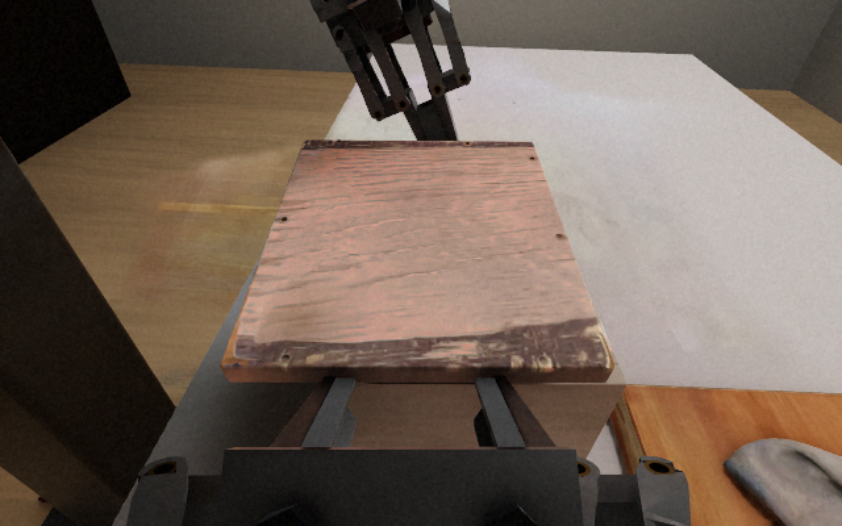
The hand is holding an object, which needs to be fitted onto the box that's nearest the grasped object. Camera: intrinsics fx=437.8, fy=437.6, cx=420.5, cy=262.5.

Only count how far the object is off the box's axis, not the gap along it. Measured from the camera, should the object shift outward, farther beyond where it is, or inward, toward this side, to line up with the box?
Outward

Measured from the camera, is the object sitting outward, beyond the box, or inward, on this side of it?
Inward

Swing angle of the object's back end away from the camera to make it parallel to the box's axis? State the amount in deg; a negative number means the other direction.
+4

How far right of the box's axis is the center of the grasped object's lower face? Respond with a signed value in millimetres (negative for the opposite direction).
-25.0

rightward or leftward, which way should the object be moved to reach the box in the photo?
rightward
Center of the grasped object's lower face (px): (418, 240)
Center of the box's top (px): (460, 267)
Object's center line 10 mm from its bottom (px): (418, 226)
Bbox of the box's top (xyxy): [316, 194, 629, 385]
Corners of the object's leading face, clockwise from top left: (306, 155), (529, 157), (606, 384), (228, 383)
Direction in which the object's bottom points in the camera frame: [-0.01, 0.71, 0.70]
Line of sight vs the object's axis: 48°
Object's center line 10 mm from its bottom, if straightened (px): (418, 225)
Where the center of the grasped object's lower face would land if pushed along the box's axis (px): (417, 291)
